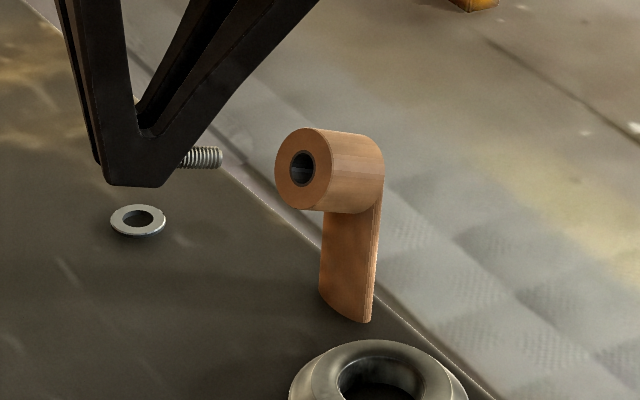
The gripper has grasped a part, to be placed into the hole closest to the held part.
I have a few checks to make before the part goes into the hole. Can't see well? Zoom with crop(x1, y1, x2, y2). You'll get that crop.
crop(160, 100, 390, 330)
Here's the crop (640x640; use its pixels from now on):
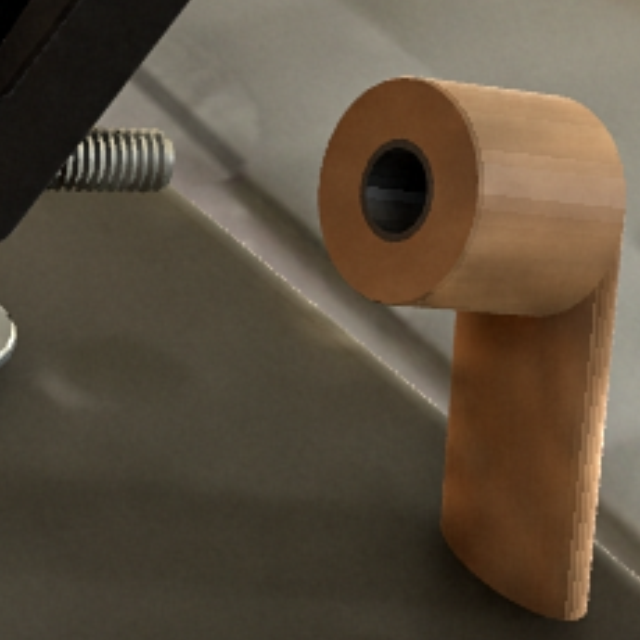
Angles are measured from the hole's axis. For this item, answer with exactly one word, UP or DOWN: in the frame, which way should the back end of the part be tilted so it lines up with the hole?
UP
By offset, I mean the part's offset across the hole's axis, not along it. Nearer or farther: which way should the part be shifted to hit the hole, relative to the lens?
Farther
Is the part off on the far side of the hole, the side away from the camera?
No
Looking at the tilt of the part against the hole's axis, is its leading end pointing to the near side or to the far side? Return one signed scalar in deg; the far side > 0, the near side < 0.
-21
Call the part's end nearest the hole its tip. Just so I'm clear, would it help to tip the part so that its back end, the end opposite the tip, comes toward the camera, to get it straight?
Yes
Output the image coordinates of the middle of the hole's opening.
(396, 190)
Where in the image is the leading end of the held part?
(164, 161)
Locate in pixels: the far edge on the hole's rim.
(366, 187)
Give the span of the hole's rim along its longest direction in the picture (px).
87 px
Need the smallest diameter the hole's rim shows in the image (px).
61 px
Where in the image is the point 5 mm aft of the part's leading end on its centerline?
(113, 159)
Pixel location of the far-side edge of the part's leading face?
(153, 159)
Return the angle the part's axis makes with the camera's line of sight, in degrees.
70°
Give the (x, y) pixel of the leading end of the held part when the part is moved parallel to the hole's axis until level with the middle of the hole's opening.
(421, 187)
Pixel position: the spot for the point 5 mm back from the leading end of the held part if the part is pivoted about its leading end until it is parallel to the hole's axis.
(123, 156)
